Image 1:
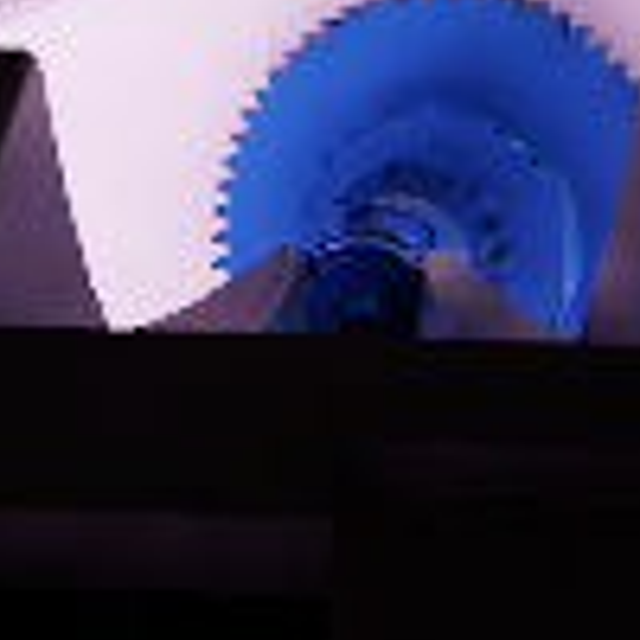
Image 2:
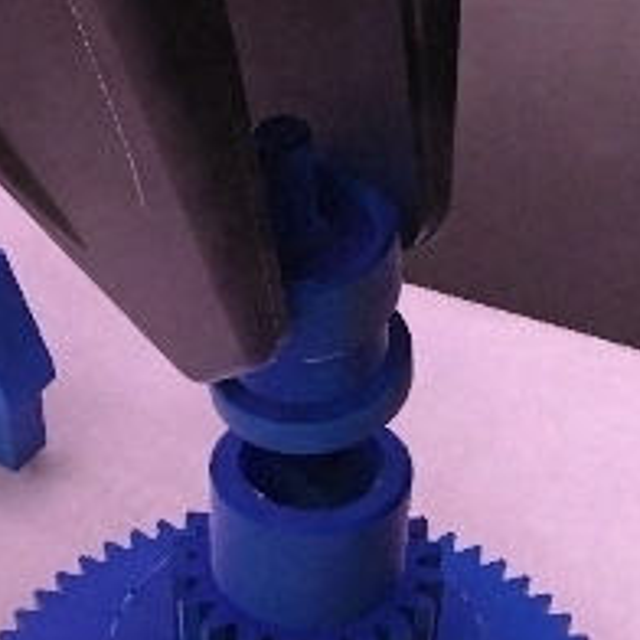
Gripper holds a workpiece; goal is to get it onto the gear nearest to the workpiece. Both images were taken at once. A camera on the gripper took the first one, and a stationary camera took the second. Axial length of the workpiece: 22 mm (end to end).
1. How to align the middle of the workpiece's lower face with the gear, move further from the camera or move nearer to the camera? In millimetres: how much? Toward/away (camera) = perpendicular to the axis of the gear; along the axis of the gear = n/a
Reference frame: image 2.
0 mm
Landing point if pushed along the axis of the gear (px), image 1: [382, 287]
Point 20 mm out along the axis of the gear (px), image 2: [322, 224]
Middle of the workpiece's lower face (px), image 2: [311, 378]
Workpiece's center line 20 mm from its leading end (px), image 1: [361, 324]
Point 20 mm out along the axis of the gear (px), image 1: [332, 318]
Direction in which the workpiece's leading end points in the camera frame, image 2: [0.07, 0.61, 0.79]

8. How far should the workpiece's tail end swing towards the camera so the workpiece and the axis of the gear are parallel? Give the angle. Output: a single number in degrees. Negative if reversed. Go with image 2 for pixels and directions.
-12.3

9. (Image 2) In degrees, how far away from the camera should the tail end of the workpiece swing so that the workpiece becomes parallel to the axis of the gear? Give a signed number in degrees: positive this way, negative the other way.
+12.3
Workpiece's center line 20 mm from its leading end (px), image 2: [283, 158]
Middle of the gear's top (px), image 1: [382, 282]
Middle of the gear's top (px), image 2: [312, 459]
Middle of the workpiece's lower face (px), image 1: [365, 299]
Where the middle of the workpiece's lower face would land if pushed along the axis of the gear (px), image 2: [308, 456]
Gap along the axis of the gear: 7 mm
